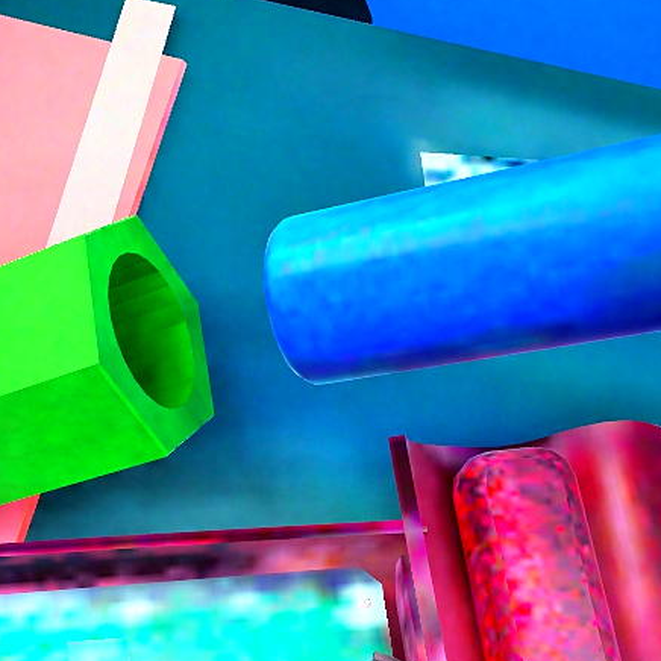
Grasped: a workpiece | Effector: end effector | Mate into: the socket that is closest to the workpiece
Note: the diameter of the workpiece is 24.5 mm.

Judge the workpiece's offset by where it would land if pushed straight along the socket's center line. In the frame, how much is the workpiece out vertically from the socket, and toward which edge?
2.9 mm, toward the bottom edge

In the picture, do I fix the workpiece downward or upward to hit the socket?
Fix it upward in the picture.

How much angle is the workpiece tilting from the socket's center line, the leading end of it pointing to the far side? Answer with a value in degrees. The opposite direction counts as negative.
2

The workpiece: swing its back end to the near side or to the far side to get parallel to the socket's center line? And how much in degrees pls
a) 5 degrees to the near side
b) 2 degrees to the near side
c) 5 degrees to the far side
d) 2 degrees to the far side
d

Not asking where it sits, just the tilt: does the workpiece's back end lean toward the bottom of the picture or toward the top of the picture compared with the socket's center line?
down

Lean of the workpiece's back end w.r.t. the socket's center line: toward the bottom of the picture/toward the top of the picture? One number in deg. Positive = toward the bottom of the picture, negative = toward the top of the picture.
7

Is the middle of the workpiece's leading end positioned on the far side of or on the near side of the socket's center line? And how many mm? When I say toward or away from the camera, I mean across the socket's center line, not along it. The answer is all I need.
near side, 3.7 mm

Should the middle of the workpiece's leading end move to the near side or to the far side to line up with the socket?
far side

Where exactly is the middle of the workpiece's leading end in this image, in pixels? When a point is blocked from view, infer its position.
(292, 303)

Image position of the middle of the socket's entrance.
(152, 330)

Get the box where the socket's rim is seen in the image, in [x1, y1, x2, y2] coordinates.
[107, 252, 193, 408]

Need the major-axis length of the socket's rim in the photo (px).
164 px

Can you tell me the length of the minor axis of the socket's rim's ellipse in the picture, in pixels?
71 px

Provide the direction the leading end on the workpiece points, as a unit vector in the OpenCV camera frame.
[-0.88, 0.16, 0.44]

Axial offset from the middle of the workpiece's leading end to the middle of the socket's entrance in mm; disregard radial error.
24.5 mm

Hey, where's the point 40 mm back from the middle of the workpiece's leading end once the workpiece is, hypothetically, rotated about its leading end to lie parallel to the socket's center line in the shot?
(563, 212)

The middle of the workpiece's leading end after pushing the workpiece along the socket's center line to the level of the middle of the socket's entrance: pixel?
(149, 351)
